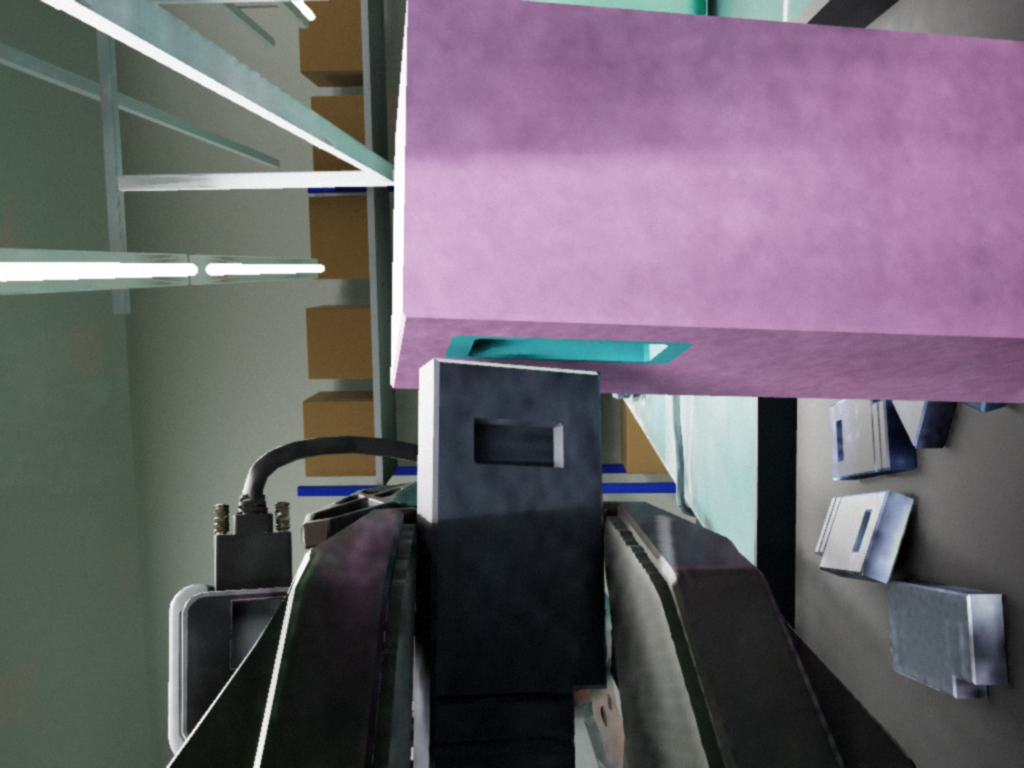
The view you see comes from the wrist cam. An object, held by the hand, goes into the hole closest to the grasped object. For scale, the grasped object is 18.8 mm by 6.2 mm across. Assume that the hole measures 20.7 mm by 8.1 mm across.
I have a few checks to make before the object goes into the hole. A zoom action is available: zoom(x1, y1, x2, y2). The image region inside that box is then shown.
zoom(200, 198, 770, 768)
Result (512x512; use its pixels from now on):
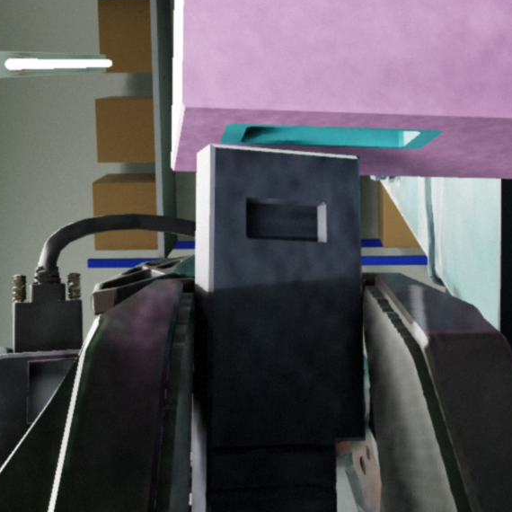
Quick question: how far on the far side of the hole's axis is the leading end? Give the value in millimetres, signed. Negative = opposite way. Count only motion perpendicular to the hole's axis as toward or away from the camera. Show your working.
Leading end at (278, 154), hole at (329, 137)
Gap along the axis ≈ 2.3 mm
Pushed straight in, it lands at (278, 136)
Its miss has a component of 1.3 px nearer to the camera
Scale that way ≈ 1.97 px/mm
Offset = 1.3 / 1.97 = 0.7 mm
Answer: -0.7
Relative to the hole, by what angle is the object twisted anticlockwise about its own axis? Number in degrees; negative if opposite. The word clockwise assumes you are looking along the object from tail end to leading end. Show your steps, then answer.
Across its leading end, its midline runs from (203, 148) to (349, 160)
Matched to the hole, that would run from (200, 152) to (355, 157)
So it's rolled about 13° clockwise
Answer: -13
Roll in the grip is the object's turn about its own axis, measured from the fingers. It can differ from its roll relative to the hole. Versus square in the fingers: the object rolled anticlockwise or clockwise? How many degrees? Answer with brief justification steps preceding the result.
Across its leading end, its midline runs from (203, 148) to (349, 160)
Square in the fingers, that would run from (200, 154) to (356, 155)
So it's rolled about 18° clockwise
Answer: 18° clockwise
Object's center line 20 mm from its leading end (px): (279, 324)
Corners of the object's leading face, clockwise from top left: (195, 154), (211, 142), (360, 155), (338, 165)
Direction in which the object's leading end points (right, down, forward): [0.00, -0.98, 0.20]
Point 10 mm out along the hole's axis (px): (330, 219)
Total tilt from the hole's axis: 0°
